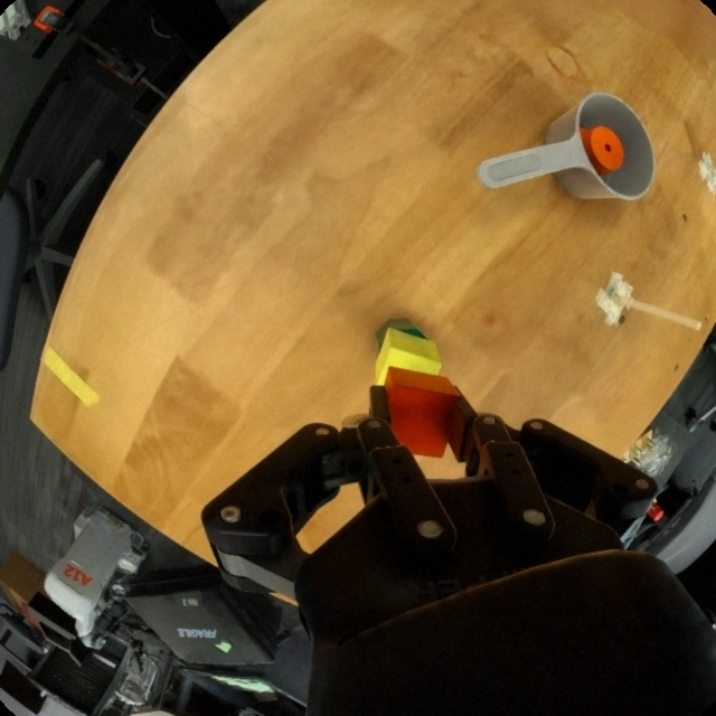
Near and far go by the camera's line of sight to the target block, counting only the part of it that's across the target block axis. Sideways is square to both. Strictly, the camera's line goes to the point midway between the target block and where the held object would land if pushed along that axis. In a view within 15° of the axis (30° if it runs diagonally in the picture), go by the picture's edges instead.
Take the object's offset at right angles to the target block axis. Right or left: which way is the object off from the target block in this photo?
It's off to the left.
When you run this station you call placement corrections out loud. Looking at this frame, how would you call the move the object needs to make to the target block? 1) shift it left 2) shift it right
2
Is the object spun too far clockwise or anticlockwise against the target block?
anticlockwise
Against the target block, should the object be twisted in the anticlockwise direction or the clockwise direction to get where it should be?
clockwise
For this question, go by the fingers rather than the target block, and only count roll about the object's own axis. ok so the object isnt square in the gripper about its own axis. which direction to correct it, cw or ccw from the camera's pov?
ccw
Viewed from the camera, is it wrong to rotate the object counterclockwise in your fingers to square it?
No
